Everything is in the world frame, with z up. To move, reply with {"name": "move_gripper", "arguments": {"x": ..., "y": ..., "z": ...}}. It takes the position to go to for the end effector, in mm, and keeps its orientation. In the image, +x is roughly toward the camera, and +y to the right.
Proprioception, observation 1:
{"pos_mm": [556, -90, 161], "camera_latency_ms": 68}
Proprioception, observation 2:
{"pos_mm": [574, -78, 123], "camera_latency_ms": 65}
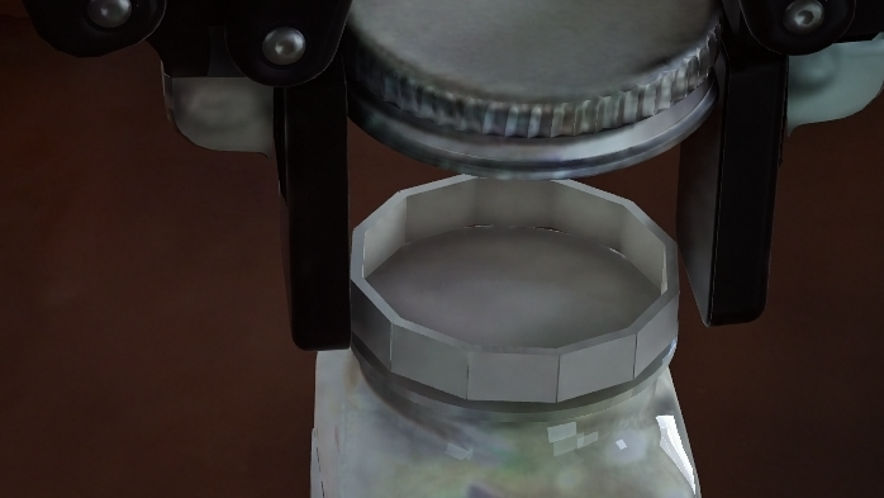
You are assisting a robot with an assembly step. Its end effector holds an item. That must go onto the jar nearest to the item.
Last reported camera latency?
65 ms
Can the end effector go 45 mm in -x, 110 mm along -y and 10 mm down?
{"name": "move_gripper", "arguments": {"x": 529, "y": -188, "z": 113}}
